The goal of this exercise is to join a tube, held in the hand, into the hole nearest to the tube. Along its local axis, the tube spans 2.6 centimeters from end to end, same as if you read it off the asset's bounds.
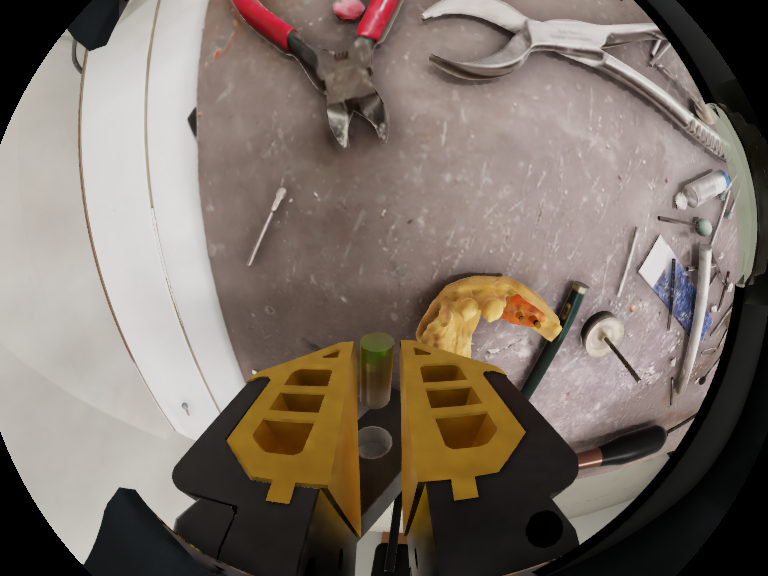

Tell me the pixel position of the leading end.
(374, 398)
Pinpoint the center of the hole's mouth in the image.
(371, 442)
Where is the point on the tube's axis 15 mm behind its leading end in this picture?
(375, 368)
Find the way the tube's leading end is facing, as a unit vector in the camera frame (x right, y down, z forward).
[-0.04, 0.92, 0.39]
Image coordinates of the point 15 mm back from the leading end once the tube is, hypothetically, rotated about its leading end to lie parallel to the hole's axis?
(375, 368)
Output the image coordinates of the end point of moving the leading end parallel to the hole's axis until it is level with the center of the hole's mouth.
(373, 433)
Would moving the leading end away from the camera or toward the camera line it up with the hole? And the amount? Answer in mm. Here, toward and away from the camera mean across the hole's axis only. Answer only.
4.5 mm toward
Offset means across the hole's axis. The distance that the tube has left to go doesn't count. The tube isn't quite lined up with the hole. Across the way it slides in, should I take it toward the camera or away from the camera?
toward
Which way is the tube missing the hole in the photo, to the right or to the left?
It's missing it to the right.
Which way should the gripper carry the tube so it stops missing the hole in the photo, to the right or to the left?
It should carry it to the left.
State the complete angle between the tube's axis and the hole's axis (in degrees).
1
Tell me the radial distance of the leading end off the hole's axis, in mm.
4.6
